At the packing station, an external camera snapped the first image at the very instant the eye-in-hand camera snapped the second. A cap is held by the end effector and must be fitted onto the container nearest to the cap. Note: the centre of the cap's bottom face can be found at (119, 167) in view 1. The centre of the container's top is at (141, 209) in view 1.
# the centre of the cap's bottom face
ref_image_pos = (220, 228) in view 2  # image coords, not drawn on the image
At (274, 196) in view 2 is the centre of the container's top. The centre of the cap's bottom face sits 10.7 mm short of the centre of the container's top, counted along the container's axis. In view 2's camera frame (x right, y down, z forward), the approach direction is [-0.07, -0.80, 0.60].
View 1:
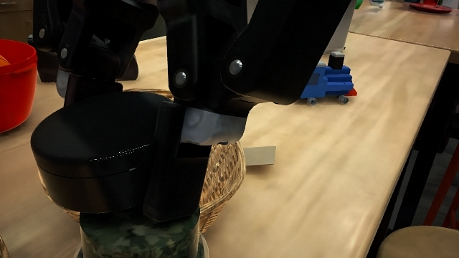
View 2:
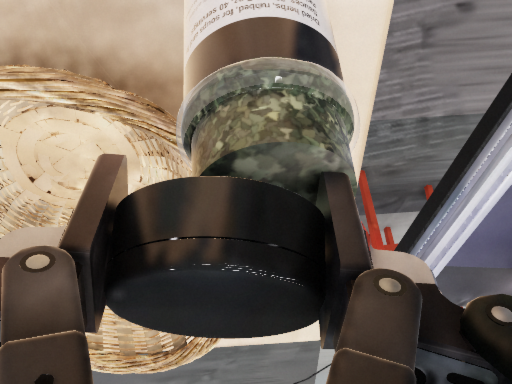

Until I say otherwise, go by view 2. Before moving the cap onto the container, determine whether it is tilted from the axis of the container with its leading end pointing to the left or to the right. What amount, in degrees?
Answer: 5° right
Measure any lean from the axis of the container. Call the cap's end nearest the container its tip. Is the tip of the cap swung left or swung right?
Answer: It's swung right.
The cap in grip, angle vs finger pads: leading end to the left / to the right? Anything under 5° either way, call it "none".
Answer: none
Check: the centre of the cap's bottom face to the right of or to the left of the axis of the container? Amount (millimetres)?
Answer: 14 mm left
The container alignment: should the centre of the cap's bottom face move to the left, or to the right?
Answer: right
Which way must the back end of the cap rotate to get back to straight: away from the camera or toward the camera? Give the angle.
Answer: Toward the camera, 8°
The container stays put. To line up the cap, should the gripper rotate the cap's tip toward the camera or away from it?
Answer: Rotate the tip 8° away from the camera.
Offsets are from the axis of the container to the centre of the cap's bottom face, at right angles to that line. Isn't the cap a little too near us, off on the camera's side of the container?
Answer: Yes
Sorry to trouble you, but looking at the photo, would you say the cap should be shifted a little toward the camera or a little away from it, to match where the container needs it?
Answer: away
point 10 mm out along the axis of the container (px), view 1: (141, 186)
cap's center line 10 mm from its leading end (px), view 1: (113, 143)
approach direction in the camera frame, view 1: [-0.08, 0.90, 0.43]
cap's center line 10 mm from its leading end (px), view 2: (218, 268)
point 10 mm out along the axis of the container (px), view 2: (278, 230)
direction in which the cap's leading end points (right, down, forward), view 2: [0.02, -0.88, 0.48]
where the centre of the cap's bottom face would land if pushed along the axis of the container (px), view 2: (219, 192)
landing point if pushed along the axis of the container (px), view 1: (120, 191)
